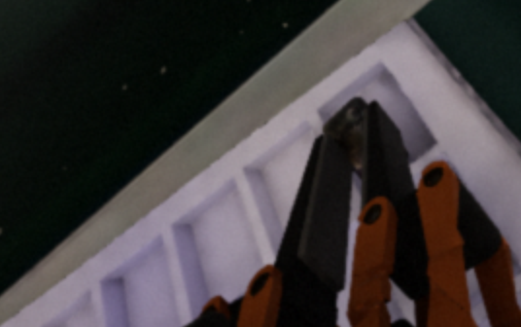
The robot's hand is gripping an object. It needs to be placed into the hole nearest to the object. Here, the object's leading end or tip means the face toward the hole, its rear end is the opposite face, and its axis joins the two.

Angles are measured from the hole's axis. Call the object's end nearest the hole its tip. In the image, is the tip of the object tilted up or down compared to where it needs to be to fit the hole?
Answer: up
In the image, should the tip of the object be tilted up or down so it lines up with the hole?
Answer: down
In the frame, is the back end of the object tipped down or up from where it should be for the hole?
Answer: down
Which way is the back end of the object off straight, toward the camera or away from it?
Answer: Toward the camera, by 14°.
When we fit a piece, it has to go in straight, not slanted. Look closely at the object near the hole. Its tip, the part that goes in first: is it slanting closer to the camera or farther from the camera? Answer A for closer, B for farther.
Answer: B
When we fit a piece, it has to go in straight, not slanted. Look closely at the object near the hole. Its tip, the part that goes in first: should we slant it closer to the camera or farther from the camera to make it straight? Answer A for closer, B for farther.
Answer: A
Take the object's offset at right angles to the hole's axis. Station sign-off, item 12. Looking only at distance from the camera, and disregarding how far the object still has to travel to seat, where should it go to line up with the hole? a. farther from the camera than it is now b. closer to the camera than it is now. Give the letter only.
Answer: a
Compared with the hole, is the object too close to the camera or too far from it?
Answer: Too close
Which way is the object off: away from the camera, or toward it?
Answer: toward
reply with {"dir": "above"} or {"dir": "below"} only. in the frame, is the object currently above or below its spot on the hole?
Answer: {"dir": "below"}
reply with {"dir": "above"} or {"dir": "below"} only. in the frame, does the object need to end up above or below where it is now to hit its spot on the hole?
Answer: {"dir": "above"}
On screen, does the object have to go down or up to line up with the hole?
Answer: Up
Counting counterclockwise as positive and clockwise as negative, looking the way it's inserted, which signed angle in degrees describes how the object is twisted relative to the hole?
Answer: 4°
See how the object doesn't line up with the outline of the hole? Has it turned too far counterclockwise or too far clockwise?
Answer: counterclockwise
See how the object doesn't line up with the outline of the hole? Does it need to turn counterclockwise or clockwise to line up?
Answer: clockwise
